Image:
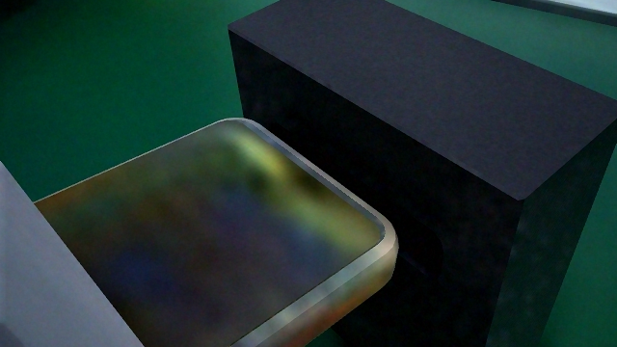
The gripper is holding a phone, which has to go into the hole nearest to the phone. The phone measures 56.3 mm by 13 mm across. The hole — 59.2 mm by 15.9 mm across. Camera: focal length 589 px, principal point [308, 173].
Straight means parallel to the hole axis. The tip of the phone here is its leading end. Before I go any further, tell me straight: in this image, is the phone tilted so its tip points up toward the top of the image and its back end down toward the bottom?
No
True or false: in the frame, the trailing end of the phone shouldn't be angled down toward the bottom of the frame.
False
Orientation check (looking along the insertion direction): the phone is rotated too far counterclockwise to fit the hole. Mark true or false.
False
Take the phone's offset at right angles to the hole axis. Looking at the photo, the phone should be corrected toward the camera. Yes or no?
No
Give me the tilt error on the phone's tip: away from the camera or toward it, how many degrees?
Away from the camera, 5°
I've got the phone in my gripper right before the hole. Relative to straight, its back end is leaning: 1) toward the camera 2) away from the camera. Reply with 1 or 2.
1
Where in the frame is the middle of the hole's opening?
[347, 194]
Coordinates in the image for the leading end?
[318, 182]
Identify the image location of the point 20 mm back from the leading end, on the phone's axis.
[247, 222]
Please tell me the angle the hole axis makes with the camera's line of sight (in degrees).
62
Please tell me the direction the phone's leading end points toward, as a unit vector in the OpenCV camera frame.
[0.75, -0.41, 0.52]
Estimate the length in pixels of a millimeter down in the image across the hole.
4.1
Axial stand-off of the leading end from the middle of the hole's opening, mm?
10 mm
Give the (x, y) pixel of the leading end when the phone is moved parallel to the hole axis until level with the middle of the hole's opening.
[348, 162]
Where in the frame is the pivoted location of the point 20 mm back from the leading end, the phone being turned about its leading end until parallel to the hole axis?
[247, 230]
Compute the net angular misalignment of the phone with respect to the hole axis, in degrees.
6
